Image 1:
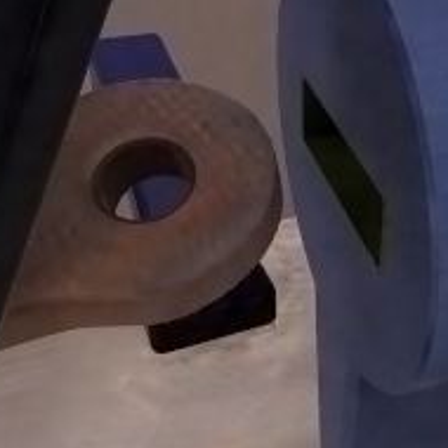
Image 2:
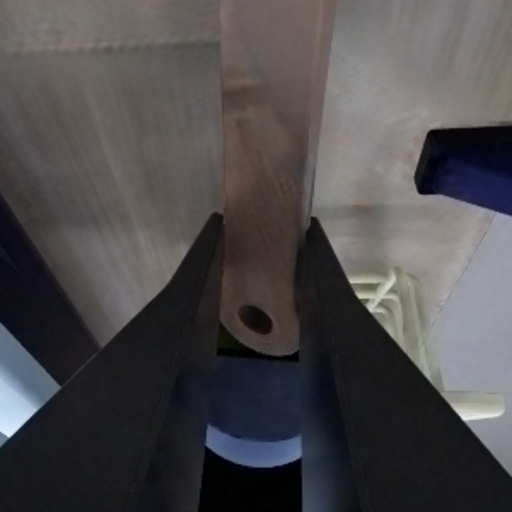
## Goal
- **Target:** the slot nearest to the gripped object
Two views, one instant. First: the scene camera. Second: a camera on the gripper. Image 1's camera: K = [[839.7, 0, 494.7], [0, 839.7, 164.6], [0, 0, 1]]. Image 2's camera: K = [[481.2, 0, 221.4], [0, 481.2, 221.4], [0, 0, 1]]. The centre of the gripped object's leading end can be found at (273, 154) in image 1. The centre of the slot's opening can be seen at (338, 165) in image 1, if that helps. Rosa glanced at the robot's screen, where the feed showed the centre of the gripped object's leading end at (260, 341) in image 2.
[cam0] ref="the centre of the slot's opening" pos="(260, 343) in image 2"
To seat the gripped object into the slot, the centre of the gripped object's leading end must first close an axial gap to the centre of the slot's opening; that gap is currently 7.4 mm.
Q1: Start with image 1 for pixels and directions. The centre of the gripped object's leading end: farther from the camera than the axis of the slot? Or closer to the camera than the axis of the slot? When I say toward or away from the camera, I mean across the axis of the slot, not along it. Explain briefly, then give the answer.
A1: Image 1: leading end at (273, 154), slot at (338, 165)
Image 2: leading end at (260, 341), slot at (260, 343)
Let g be the gap along the axis, d the offset away from image 1's camera, and s the offset downward in image 1
s ≈ -2.3 mm
In image 1 it looks 6.6 mm out along the axis: 0.96 g + 0.28 d = 6.6
In image 2 it looks -0.1 mm across the axis (right is positive): 0.82 d - 0.57 s = -0.1
Solving: g = 7.4 mm, d = -1.7 mm
Answer: Closer

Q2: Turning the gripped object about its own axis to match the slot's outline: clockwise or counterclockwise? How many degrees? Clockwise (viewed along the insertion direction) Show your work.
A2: Across its leading end, its midline runs from (256, 113) to (292, 197)
Matched to the slot, that would run from (259, 128) to (289, 183)
So it's rolled about 23° clockwise
Answer: 23° counterclockwise

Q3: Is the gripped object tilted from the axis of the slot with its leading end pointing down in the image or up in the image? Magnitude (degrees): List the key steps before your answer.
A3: Leading end at (273, 154)
10 mm back along its center line: (181, 185)
If it were straight, that would be at (177, 169)
The difference has a component of 16.9 px down in the image
At about 9.55 px/mm, that's 16.9 / 9.55 = 1.8 mm
Its rear end leans asin(1.8 / 10) = 10° that way, so its leading end points up in the image
Answer: 10° up

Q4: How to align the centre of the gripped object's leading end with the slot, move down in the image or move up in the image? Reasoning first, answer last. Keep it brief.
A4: Leading end at (273, 154), slot at (338, 165)
Gap along the axis ≈ 7.4 mm
Pushed straight in, it lands at (338, 144)
Its miss has a component of 20.1 px up in the image
Scale that way ≈ 8.76 px/mm
Offset = 20.1 / 8.76 = 2.3 mm
Answer: Down

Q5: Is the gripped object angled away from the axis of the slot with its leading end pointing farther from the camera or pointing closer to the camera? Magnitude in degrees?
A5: 7° closer

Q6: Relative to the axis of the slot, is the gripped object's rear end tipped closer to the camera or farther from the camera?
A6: Farther
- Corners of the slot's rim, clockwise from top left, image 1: (302, 75), (383, 199), (379, 270), (302, 138)
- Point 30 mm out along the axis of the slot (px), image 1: (46, 212)
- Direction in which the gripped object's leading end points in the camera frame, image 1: [0.88, -0.33, 0.33]
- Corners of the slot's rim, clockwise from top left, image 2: (215, 325), (309, 332), (309, 362), (211, 354)
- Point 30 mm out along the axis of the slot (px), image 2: (264, 290)
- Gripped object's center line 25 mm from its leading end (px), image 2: (263, 277)
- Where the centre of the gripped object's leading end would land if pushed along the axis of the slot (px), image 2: (259, 352)
